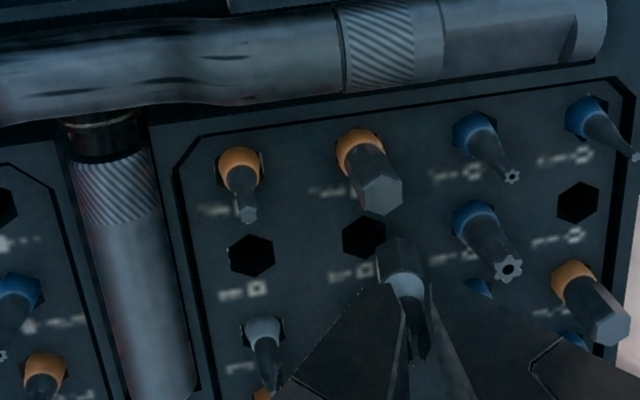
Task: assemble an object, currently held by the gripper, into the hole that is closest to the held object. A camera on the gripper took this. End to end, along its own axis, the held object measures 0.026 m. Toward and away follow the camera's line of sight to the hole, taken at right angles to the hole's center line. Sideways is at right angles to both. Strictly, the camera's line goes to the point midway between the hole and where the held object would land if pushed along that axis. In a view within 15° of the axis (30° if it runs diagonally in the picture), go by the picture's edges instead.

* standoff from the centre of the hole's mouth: 2.7 mm
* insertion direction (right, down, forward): [-0.17, -0.46, 0.87]
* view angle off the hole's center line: 33°
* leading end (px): (395, 253)
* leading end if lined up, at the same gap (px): (368, 246)
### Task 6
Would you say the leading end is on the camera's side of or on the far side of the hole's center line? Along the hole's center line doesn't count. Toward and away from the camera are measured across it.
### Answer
far side
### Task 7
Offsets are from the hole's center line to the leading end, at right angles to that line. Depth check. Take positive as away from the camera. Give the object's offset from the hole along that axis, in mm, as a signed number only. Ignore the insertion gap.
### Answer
+3.4
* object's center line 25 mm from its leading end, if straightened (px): (446, 356)
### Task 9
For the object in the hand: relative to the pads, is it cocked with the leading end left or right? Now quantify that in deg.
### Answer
left, 1°
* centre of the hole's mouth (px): (364, 237)
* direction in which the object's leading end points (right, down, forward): [-0.01, -0.47, 0.88]
